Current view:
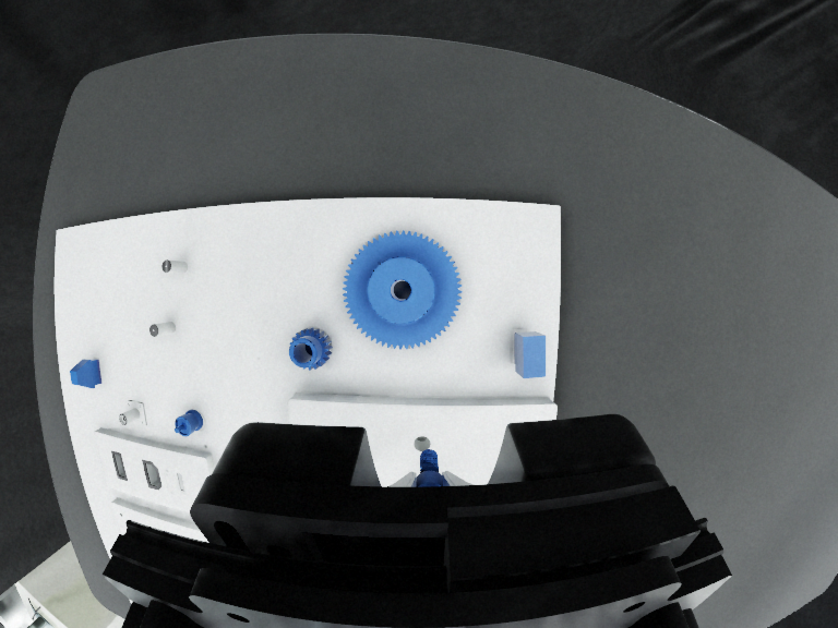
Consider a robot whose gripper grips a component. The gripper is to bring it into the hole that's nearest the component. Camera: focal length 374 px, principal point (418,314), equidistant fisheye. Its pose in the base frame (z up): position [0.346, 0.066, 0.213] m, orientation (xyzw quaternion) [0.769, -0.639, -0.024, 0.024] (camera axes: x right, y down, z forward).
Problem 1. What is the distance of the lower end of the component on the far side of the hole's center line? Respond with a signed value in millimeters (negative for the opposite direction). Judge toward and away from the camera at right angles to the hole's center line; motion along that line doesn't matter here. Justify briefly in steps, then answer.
Leading end at (428,455), hole at (422,444)
Gap along the axis ≈ 26.6 mm
Pushed straight in, it lands at (427,434)
Its miss has a component of 9.1 px toward the camera
Scale that way ≈ 1.66 px/mm
Offset = 9.1 / 1.66 = 5.5 mm
Final answer: -5.5
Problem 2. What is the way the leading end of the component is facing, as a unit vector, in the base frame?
[0.16, 0.04, -0.99]
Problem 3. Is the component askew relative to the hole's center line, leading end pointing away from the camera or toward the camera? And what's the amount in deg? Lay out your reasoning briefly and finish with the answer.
If it were straight, the component would be seen about 26° from end-on
It's seen about 35° from end-on
Its rear end leans 35 - 26 = 9° away from the camera, so its leading end points toward the camera
Final answer: 9° toward
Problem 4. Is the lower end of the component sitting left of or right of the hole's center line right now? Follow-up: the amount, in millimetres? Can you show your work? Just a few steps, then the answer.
Leading end at (428,455), hole at (422,444)
Gap along the axis ≈ 26.6 mm
Pushed straight in, it lands at (427,434)
Its miss has a component of 5.9 px right
Scale that way ≈ 1.84 px/mm
Offset = 5.9 / 1.84 = 3.2 mm
Final answer: 3.2 mm right
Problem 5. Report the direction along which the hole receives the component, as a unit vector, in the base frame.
[0.00, 0.00, -1.00]
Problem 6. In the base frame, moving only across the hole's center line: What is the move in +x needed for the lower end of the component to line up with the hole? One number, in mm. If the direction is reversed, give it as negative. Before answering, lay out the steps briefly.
Move right ≈ -3.2 mm, along [0.21, -0.98, 0.00]
Move away from the camera ≈ 5.5 mm, along [-0.98, -0.21, 0.00]
x: -3.2 × 0.21 + 5.5 × -0.98 = -6.1 mm
Final answer: -6.1
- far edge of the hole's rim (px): (422,451)
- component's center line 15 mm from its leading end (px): (429,474)
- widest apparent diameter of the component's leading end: 18 px
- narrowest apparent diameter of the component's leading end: 14 px
